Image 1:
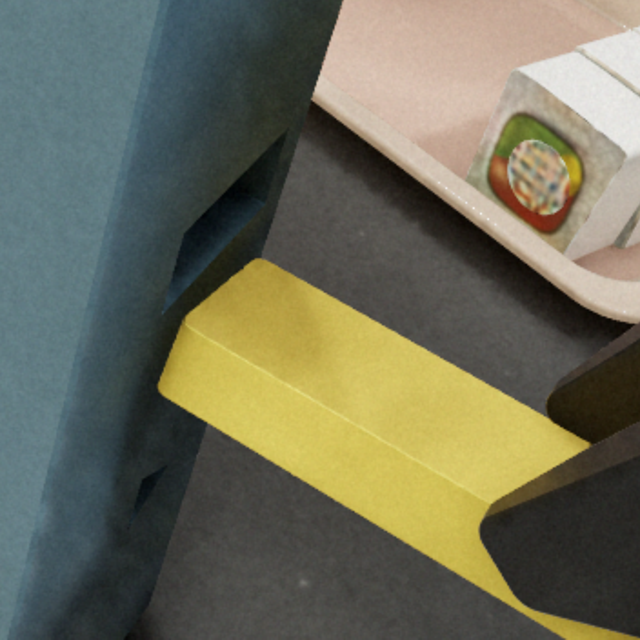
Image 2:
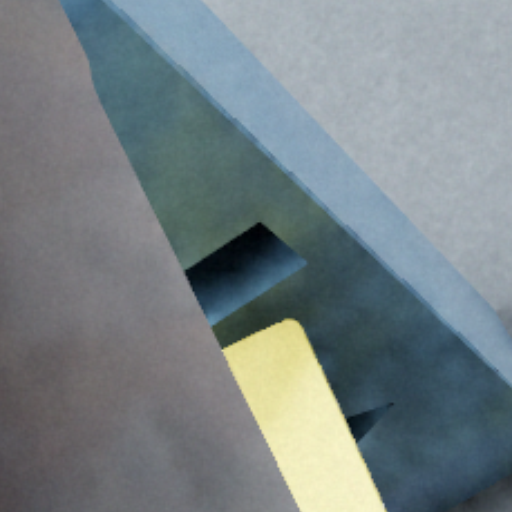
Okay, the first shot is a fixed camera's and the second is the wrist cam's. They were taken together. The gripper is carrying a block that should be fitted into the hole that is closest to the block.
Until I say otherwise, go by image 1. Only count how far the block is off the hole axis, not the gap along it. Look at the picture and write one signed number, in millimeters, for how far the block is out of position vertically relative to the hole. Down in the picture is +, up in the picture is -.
+12.0 mm

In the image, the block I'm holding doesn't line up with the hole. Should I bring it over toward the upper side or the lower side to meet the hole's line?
upper

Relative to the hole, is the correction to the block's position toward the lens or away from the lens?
Toward the lens
